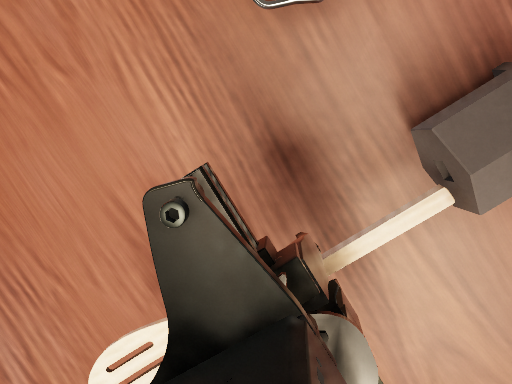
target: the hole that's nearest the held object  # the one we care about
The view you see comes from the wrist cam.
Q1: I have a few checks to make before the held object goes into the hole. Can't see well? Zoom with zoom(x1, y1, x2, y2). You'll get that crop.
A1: zoom(370, 140, 510, 280)
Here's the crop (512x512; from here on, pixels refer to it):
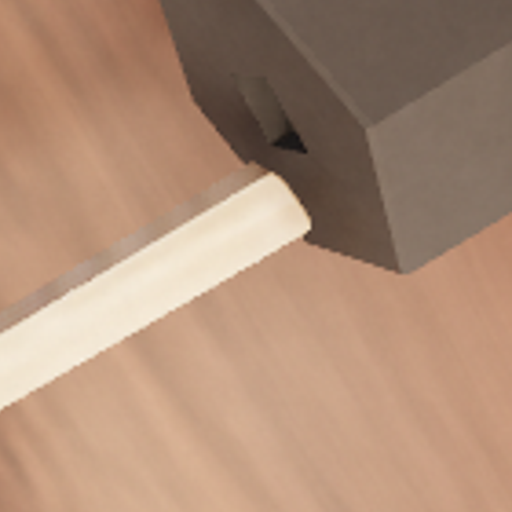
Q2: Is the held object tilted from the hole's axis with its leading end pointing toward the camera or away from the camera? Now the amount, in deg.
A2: toward, 6°
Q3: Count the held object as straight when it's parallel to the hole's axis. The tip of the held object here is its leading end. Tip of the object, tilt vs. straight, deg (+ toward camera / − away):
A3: 6°
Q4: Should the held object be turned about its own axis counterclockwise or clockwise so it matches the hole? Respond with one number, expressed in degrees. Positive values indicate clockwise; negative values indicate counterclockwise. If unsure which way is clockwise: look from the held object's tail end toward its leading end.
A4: 0
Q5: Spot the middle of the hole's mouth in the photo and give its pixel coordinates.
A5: (268, 113)
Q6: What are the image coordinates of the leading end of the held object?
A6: (286, 191)
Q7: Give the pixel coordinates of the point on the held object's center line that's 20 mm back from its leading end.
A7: (86, 310)
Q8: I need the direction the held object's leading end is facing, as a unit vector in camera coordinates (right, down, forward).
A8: [0.83, -0.53, -0.15]
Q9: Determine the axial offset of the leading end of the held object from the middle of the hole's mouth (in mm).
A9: 3 mm
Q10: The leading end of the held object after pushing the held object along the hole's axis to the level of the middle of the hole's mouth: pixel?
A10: (314, 174)
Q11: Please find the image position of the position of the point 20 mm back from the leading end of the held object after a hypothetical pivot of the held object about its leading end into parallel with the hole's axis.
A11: (90, 311)
